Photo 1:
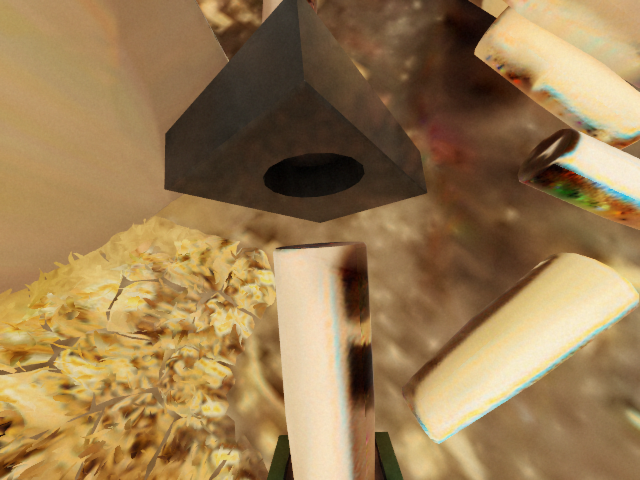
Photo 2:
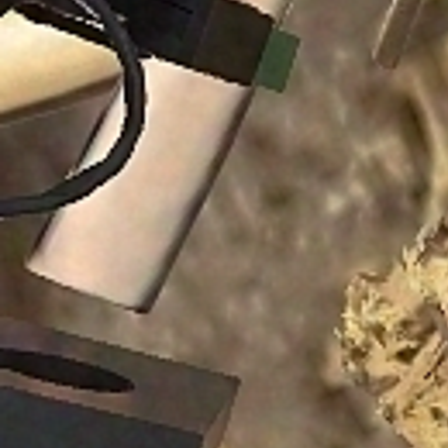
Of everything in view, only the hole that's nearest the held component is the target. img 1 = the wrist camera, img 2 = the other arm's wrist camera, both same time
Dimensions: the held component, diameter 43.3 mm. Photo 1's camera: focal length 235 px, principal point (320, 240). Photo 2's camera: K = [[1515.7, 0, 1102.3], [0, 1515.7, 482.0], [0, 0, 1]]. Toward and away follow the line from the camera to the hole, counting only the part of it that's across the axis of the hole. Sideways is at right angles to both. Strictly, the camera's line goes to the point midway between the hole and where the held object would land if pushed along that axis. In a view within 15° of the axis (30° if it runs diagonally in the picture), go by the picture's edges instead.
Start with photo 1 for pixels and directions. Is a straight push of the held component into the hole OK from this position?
No. Tilt the held component's back end 11° nearer to the camera, pivoting on its leading end. Then push it straight in.
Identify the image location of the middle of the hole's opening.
(314, 179)
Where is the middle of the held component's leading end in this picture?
(319, 244)
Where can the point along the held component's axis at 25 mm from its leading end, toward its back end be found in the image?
(323, 297)
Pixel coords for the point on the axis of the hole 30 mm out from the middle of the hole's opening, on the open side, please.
(319, 239)
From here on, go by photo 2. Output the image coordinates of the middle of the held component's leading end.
(86, 291)
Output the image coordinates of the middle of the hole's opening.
(61, 370)
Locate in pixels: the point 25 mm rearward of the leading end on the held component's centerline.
(116, 232)
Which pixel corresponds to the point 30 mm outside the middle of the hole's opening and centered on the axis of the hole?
(83, 296)
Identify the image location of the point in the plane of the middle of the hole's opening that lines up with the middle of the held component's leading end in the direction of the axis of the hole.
(63, 371)
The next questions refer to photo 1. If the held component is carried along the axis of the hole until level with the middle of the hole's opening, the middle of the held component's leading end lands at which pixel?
(313, 180)
